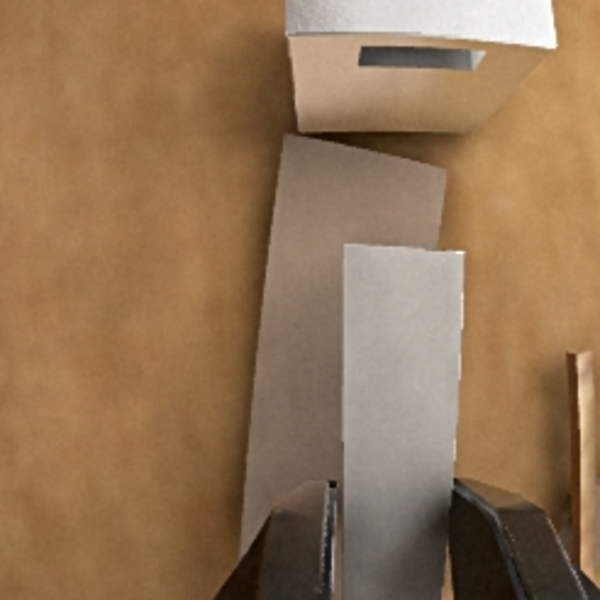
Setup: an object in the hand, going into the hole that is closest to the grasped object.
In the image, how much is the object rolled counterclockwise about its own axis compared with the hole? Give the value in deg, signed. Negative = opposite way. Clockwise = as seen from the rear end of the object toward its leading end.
11

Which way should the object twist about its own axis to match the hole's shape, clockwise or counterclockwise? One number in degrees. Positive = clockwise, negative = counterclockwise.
11

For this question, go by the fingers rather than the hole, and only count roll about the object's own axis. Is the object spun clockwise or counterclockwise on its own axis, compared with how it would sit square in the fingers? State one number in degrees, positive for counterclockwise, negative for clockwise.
8

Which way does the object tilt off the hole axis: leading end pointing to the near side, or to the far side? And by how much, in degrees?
near side, 1°

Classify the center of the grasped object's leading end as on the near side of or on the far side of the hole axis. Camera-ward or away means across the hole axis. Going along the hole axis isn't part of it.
near side

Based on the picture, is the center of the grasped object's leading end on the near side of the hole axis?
yes

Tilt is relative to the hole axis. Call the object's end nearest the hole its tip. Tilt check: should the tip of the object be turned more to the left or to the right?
left
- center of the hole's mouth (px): [420, 57]
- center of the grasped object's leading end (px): [404, 247]
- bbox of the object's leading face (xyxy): [343, 244, 464, 251]
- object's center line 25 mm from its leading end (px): [399, 391]
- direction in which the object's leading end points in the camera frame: [0.02, -0.97, -0.23]
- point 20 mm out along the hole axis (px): [426, 158]
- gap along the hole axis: 36.4 mm
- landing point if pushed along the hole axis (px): [396, 52]
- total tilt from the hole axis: 3°
